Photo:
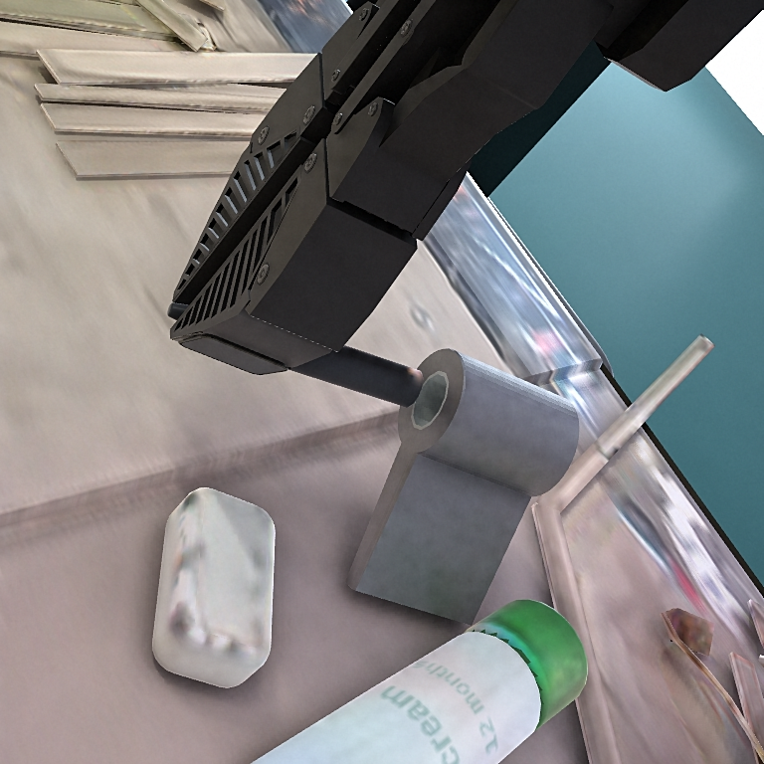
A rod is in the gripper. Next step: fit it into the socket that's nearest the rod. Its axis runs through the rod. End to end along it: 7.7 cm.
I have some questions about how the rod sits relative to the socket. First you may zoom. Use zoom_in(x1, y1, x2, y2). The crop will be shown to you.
zoom_in(230, 270, 460, 500)
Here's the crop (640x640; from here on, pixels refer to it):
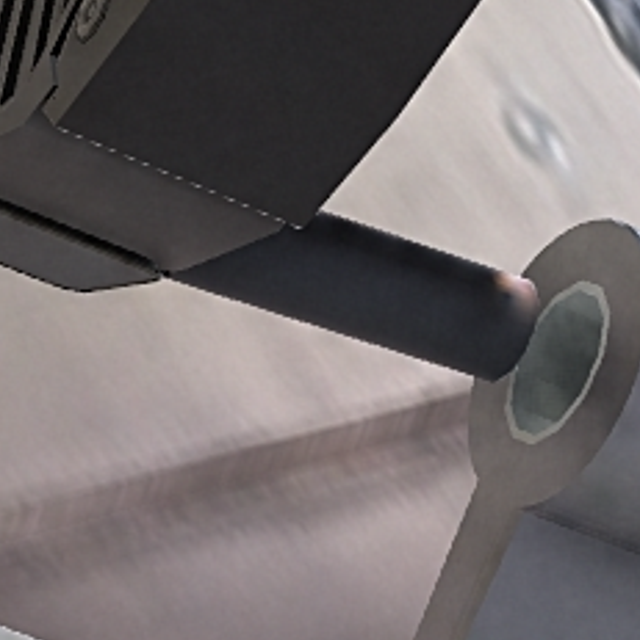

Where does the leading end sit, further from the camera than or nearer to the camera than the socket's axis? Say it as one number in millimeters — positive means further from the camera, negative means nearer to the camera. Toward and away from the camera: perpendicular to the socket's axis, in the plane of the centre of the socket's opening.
5.8

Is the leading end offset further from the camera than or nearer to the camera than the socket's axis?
Further

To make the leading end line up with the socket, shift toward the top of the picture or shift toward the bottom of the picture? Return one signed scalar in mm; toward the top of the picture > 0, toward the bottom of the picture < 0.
-1.3
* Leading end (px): (518, 333)
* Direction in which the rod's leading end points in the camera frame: [0.87, 0.28, 0.40]
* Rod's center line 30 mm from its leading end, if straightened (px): (278, 236)
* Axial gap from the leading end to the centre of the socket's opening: 2.2 mm
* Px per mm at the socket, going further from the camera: 4.9
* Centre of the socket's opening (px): (556, 362)

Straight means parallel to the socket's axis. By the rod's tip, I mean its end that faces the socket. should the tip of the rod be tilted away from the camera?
yes

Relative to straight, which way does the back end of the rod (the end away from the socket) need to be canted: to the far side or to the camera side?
Camera side

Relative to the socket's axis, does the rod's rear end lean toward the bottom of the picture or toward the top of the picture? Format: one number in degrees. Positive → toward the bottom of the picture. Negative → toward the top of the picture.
4

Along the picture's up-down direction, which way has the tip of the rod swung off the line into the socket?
Upward
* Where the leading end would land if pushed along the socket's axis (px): (535, 340)
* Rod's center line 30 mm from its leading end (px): (264, 250)
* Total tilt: 5°
